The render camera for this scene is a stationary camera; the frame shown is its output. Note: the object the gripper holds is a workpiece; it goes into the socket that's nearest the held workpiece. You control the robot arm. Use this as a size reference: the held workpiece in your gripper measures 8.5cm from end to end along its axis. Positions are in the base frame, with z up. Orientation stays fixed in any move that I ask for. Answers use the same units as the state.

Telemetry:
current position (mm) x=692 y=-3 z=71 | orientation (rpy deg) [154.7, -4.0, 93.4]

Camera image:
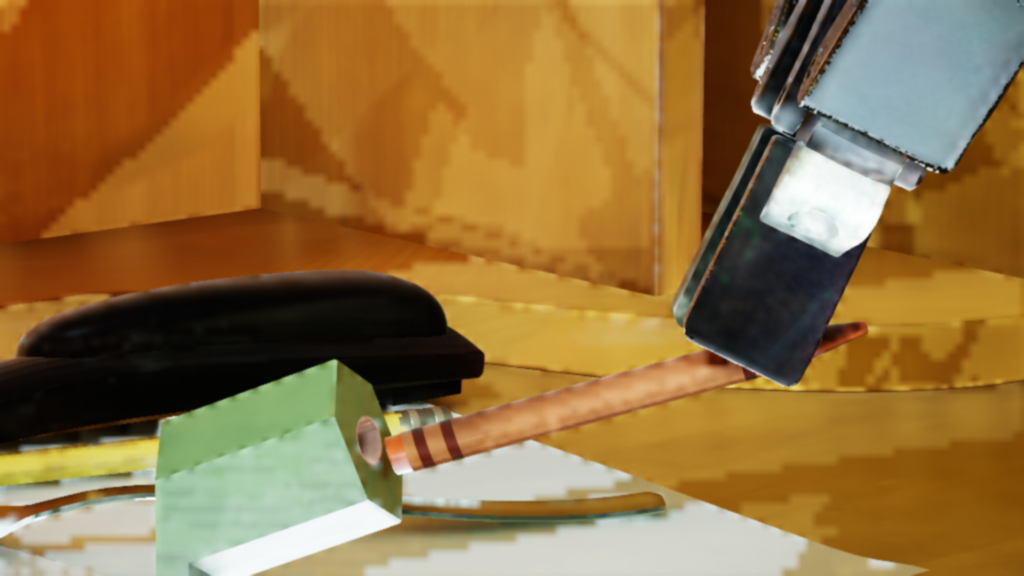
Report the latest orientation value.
[154.7, -4.0, 93.4]

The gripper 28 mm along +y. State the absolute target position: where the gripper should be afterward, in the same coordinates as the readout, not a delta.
x=692 y=25 z=71
